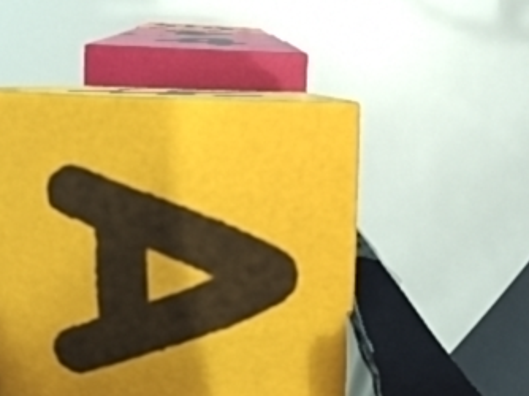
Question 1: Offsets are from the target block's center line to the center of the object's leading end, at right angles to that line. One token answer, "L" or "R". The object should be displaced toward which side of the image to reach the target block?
R
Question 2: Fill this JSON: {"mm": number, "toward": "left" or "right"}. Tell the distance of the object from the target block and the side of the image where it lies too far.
{"mm": 1.4, "toward": "left"}
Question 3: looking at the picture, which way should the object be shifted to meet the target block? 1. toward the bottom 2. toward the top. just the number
2
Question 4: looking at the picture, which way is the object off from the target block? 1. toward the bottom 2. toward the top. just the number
1
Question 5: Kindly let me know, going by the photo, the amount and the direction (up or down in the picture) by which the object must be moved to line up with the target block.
Up, 5.5 mm
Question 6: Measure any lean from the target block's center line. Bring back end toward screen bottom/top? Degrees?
Toward screen bottom, 6°
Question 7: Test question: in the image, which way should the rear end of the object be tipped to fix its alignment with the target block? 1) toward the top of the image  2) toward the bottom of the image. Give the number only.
2
